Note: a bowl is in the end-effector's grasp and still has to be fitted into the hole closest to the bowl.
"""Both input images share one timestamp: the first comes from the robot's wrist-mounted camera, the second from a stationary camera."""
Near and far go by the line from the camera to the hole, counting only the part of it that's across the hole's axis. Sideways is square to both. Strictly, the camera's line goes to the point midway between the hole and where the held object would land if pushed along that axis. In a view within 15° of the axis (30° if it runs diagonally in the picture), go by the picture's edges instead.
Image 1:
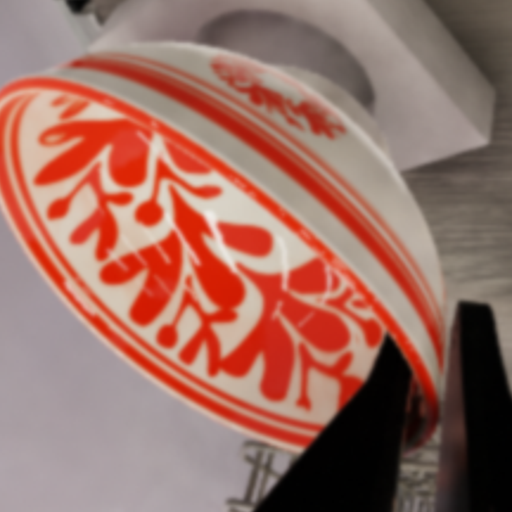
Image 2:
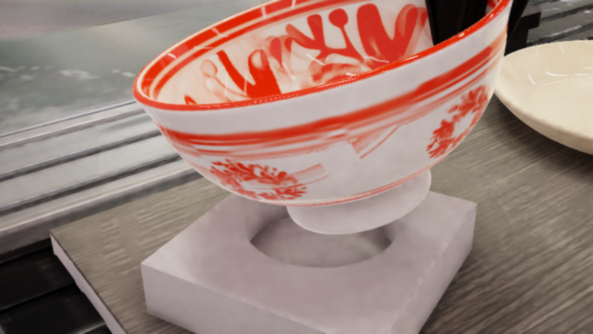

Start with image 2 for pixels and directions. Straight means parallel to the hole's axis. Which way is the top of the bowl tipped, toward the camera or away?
away
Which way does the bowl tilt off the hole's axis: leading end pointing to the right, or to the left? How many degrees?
Right, 15 degrees
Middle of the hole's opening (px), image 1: (278, 87)
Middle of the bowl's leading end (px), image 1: (309, 141)
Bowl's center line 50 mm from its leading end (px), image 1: (202, 279)
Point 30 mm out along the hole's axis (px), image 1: (241, 174)
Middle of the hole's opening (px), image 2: (320, 222)
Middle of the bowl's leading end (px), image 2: (359, 196)
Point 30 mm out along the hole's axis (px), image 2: (320, 144)
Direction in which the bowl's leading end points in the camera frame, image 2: [0.26, 0.87, 0.41]
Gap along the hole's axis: 11.3 mm
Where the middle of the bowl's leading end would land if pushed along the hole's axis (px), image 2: (358, 224)
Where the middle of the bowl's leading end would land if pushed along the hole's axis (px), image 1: (321, 110)
